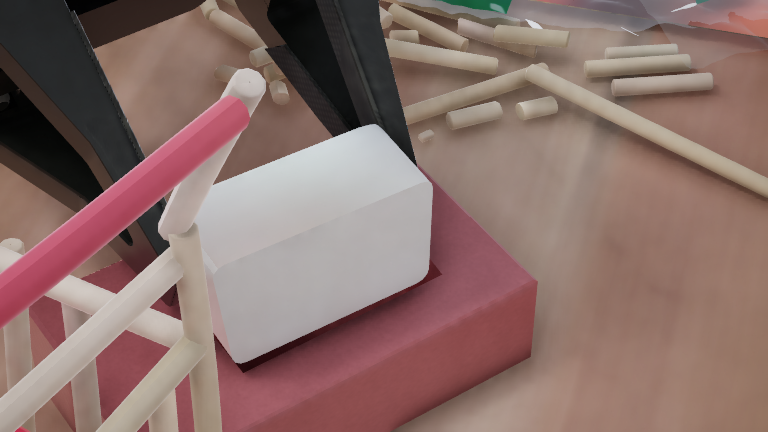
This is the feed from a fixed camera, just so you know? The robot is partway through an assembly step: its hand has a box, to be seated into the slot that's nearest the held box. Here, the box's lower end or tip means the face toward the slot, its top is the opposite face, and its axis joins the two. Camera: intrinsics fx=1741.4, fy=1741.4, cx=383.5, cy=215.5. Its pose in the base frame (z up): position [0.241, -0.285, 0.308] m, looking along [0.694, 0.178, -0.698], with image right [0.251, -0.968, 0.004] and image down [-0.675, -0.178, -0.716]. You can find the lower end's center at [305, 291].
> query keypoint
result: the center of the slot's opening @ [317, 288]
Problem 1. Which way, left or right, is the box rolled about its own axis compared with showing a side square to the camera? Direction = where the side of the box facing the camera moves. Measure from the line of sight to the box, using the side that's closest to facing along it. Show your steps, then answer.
Across its lower end, its midline runs from [210, 332] to [395, 252]
Square to the camera, that would run from [198, 295] to [411, 288]
So it's rolled about 28° right
Final answer: Right

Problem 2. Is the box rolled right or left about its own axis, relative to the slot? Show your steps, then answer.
Across its lower end, its midline runs from [210, 332] to [395, 252]
Matched to the slot, that would run from [213, 335] to [392, 249]
So it's rolled about 3° left
Final answer: Left

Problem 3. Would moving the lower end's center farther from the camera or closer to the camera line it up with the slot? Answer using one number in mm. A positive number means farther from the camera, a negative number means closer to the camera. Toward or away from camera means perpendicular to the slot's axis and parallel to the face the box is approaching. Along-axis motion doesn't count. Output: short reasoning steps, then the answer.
Lower end at [305, 291], slot at [317, 288]
Gap along the axis ≈ 3.6 mm
Pushed straight in, it lands at [305, 303]
Its miss has a component of 13.7 px closer to the camera
Scale that way ≈ 3.3 px/mm
Offset = 13.7 / 3.3 = 4.2 mm
Final answer: 4.2

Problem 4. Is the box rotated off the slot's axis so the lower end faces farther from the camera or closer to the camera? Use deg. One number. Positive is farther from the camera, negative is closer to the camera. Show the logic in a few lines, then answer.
Lower end at [305, 291]
30 mm back along its center line: [302, 193]
If it were straight, that would be at [301, 192]
The difference has a component of 0.9 px closer to the camera
At about 3.32 px/mm, that's 0.9 / 3.32 = 0.3 mm
Its top leans asin(0.3 / 30) = 1° that way, so its lower end points farther from the camera
Final answer: 1

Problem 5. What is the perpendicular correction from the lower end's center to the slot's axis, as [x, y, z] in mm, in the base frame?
[4.8, -1.3, 0.0]

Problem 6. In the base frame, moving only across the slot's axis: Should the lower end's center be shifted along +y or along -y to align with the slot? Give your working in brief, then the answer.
Move right ≈ 2.7 mm, along [0.31, -0.95, 0.00]
Move farther from the camera ≈ 4.2 mm, along [0.95, 0.31, 0.00]
y: 2.7 × -0.95 + 4.2 × 0.31 = -1.3 mm
Final answer: -y

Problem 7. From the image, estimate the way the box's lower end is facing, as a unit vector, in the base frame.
[0.01, 0.01, -1.00]

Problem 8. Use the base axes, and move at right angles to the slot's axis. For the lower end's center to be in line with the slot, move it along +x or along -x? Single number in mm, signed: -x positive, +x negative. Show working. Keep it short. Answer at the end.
Move right ≈ 2.7 mm, along [0.31, -0.95, 0.00]
Move farther from the camera ≈ 4.2 mm, along [0.95, 0.31, 0.00]
x: 2.7 × 0.31 + 4.2 × 0.95 = 4.8 mm
Final answer: -4.8
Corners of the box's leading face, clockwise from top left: [187, 299], [369, 222], [422, 284], [235, 367]
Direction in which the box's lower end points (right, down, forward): [-0.01, 0.71, 0.70]
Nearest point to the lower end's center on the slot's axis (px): [317, 277]
